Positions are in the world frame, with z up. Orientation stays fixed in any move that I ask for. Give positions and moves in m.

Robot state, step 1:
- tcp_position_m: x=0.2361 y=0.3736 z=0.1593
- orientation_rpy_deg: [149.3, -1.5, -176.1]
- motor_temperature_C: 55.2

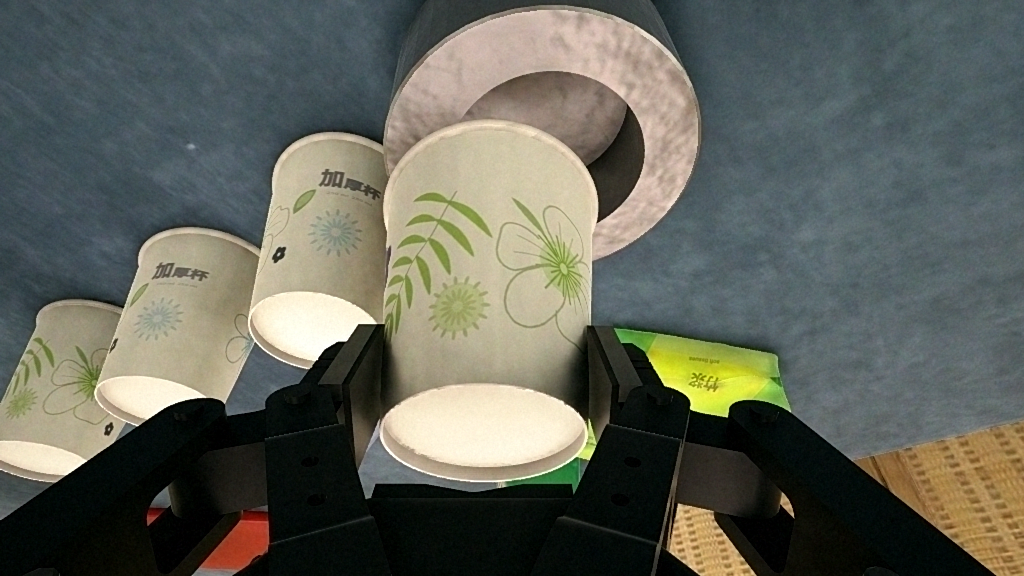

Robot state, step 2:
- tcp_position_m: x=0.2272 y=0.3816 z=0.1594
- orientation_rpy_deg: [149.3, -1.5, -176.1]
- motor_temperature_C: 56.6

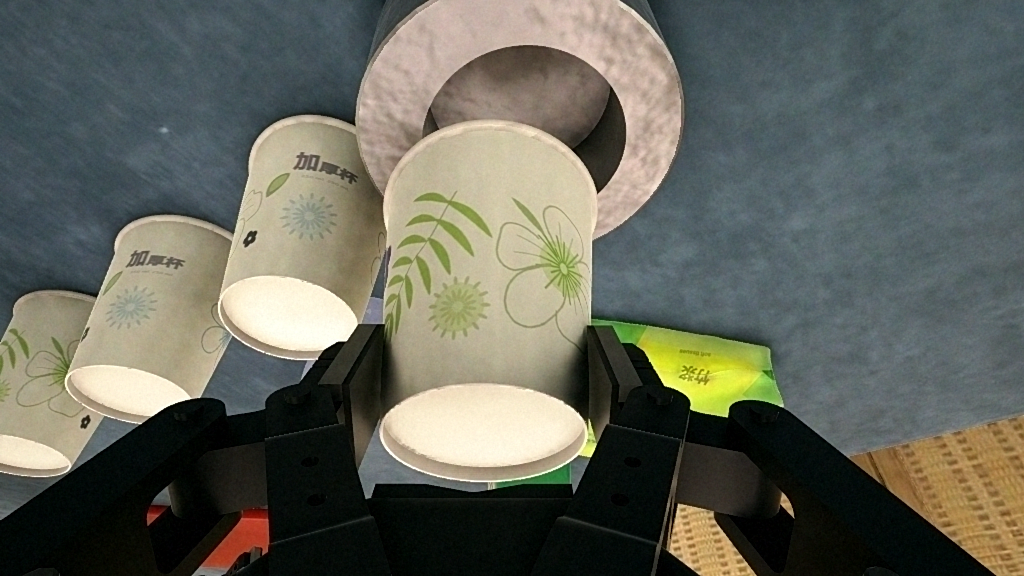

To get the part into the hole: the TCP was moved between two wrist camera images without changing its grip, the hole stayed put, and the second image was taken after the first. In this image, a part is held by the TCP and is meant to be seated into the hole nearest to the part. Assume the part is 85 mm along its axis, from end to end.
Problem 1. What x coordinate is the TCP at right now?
0.2272

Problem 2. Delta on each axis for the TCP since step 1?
x=-0.0089 y=0.0080 z=0.0001

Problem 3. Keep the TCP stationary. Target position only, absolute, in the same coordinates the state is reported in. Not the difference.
x=0.2272 y=0.3816 z=0.1594

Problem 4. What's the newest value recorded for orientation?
[149.3, -1.5, -176.1]
